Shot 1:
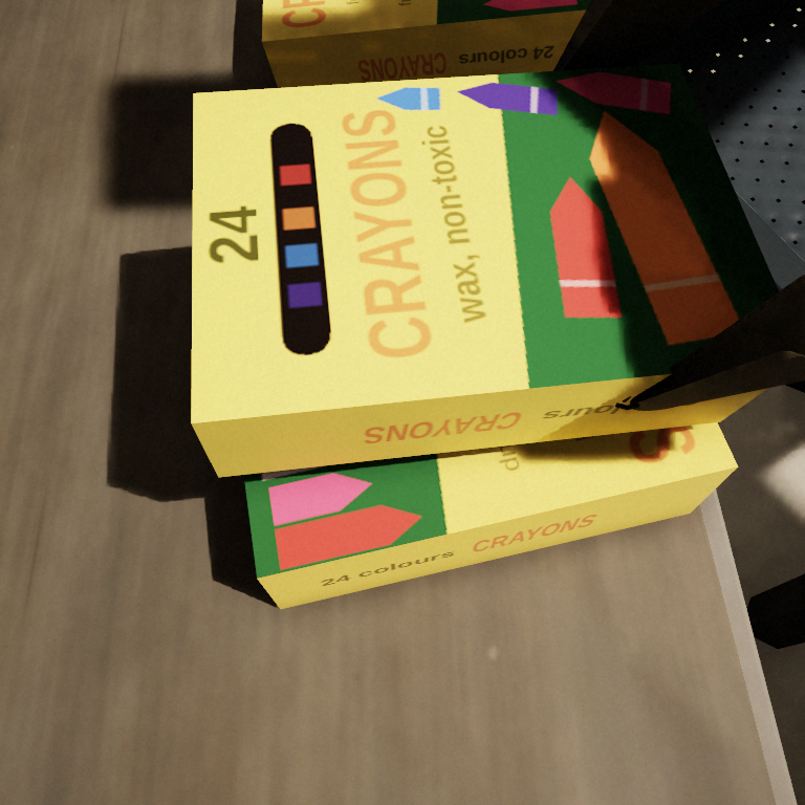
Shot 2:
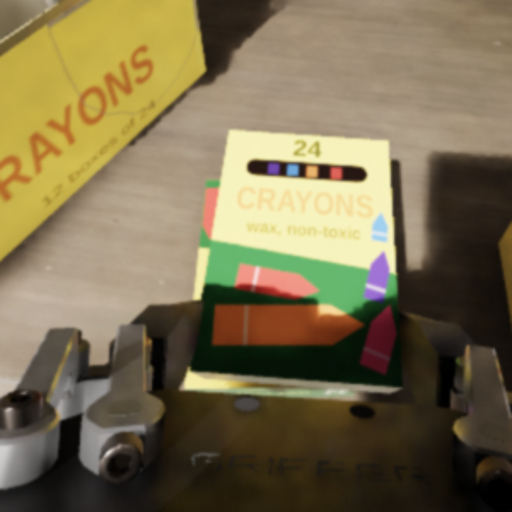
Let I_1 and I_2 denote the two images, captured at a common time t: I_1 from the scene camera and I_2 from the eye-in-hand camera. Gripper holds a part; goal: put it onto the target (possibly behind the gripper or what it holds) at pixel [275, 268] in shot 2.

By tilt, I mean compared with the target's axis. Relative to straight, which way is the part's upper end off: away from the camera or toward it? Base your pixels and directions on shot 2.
Its upper end is off toward the camera.

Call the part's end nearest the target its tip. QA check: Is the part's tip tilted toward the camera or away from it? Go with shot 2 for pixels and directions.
The tip is tilted 5.3° away from the camera.

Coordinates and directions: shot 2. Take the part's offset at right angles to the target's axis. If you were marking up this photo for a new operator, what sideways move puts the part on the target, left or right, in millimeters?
Left, 11.8 mm

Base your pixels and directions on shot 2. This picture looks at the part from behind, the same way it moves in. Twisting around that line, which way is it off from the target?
Clockwise.

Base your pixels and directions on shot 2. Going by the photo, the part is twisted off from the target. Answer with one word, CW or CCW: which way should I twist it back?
CCW
